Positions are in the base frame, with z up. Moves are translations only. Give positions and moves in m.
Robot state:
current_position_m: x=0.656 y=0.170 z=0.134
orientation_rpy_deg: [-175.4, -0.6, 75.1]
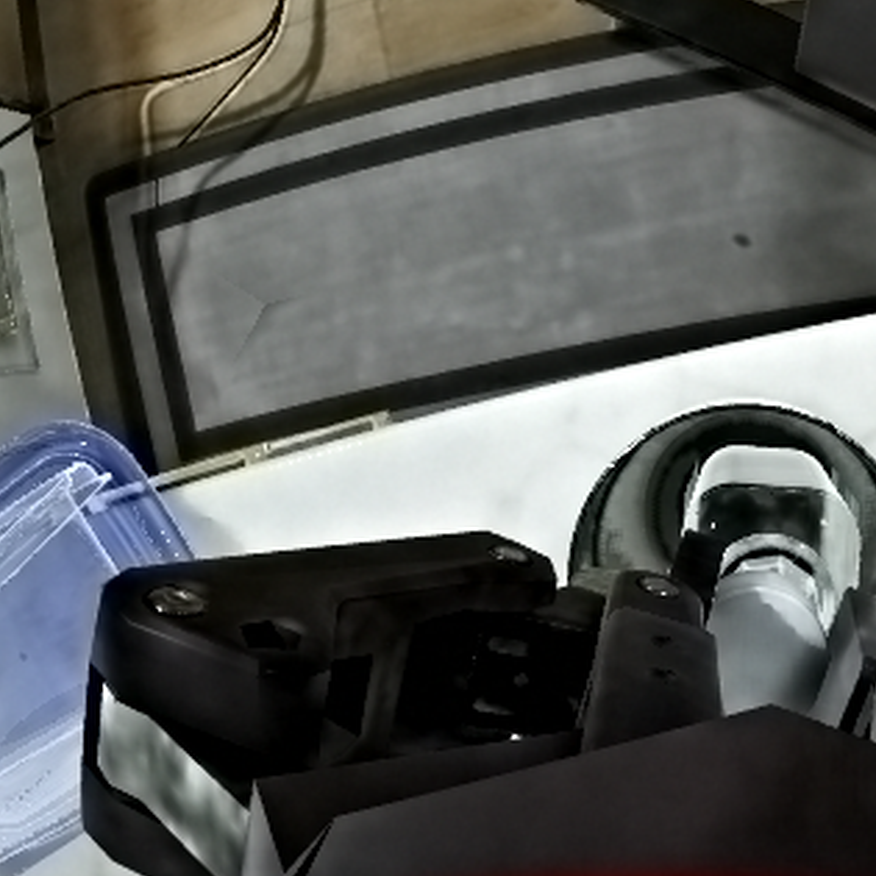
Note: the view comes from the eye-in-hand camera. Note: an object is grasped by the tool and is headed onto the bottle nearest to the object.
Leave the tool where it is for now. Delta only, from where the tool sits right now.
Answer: x=0.000 y=0.000 z=0.000

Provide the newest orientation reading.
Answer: [-175.4, -0.6, 75.1]
